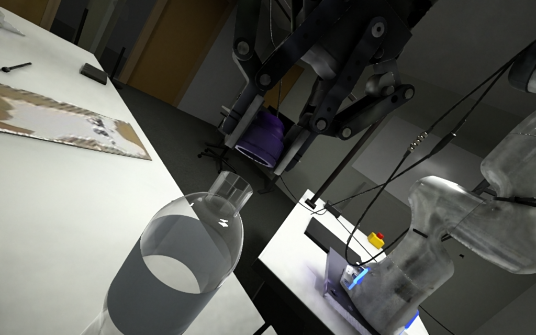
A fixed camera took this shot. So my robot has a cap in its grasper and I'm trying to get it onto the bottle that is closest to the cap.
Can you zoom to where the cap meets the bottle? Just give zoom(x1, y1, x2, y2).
zoom(180, 110, 310, 240)
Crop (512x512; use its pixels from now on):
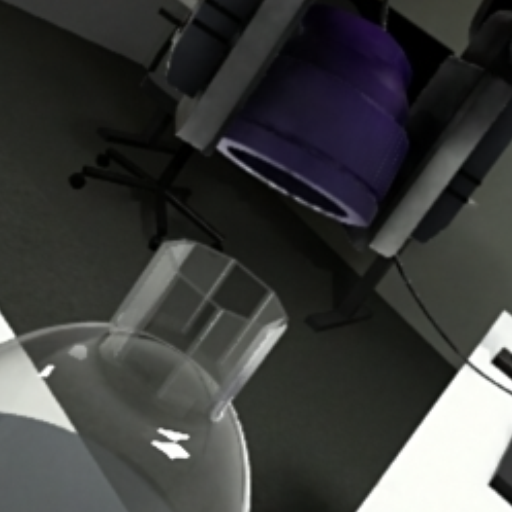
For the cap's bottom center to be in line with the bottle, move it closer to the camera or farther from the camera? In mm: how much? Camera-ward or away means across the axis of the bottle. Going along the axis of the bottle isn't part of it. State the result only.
1 mm farther
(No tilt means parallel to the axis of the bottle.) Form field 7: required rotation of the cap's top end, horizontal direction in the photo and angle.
Right, 6°
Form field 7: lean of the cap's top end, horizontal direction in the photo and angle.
Left, 6°
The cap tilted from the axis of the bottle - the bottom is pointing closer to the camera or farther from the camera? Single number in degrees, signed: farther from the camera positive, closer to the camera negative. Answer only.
-18
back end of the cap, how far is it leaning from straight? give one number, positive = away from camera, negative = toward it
+18°
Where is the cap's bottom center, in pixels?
(287, 183)
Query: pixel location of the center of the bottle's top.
(227, 281)
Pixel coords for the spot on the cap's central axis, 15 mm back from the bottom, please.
(329, 110)
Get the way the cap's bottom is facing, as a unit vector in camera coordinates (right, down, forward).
[-0.48, 0.87, -0.11]
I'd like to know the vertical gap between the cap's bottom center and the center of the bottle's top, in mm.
21
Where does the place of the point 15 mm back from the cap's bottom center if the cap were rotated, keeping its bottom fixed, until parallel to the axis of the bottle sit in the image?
(337, 113)
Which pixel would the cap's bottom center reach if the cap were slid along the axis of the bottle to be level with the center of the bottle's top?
(219, 279)
